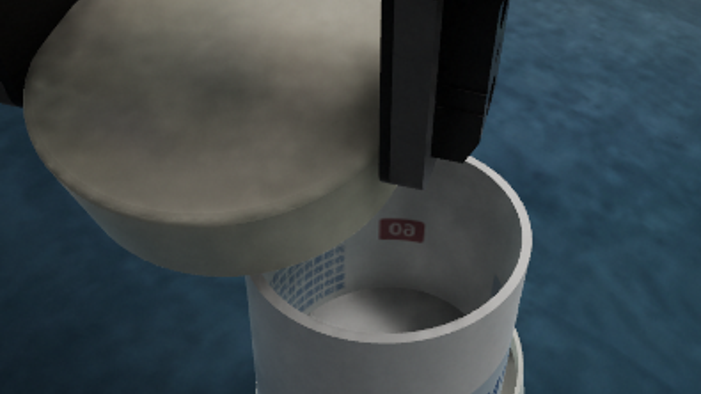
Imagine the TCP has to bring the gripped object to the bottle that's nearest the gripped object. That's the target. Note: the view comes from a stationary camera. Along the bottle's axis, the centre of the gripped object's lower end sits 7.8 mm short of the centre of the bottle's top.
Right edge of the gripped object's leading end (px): x=410, y=124
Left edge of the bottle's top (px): x=239, y=234
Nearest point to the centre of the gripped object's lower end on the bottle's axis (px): x=395, y=192
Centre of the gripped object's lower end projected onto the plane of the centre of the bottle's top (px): x=257, y=169
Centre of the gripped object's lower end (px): x=254, y=135
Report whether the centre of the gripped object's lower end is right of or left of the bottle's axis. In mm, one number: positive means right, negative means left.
-22.4
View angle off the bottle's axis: 44 degrees
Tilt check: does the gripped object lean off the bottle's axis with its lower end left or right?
Right
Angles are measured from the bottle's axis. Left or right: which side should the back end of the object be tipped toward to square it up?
Right
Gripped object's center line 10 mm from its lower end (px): x=242, y=99
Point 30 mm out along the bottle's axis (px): x=401, y=82
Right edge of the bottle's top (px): x=529, y=216
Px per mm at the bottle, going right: 5.9
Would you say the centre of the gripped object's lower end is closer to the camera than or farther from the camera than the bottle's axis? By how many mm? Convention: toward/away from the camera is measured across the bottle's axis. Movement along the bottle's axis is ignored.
16.1 mm farther
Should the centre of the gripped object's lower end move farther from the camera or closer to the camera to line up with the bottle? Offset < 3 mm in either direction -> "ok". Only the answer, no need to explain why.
Closer
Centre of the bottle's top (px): x=393, y=225
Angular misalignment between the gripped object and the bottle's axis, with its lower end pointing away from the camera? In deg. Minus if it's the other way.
16
